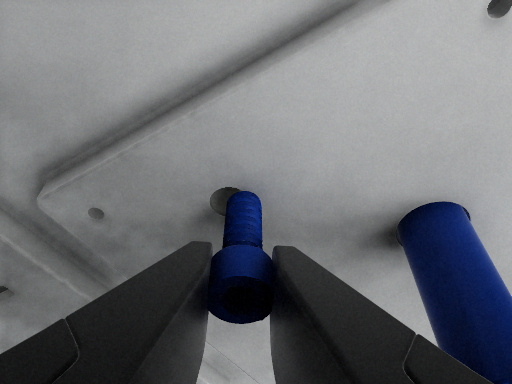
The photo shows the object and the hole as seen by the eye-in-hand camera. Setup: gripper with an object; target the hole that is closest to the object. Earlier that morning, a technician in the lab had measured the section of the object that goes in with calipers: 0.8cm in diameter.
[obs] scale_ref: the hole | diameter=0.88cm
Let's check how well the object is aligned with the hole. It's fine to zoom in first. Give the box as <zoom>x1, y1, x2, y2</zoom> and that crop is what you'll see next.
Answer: <zoom>160, 160, 320, 320</zoom>
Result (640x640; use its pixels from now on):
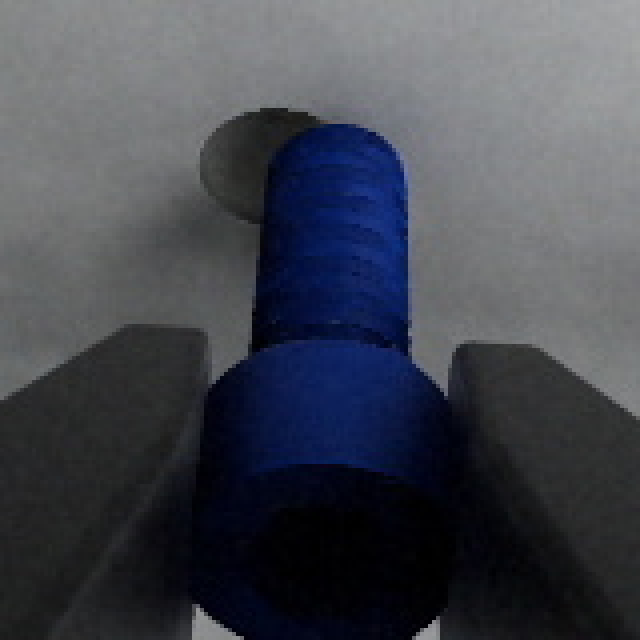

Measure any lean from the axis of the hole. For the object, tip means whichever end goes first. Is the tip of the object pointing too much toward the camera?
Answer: No

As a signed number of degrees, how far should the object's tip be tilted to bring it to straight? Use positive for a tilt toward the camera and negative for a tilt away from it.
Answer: +6°
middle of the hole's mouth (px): (277, 171)
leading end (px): (336, 181)
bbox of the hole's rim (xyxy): [200, 112, 354, 227]
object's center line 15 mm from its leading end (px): (329, 359)
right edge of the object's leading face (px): (406, 185)
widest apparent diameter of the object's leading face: 140 px
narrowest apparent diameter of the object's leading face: 113 px
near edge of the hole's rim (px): (280, 111)
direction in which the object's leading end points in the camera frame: [0.00, -0.56, 0.83]

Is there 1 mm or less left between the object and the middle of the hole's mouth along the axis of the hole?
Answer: yes
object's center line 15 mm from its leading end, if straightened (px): (328, 380)
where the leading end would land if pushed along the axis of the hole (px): (336, 172)
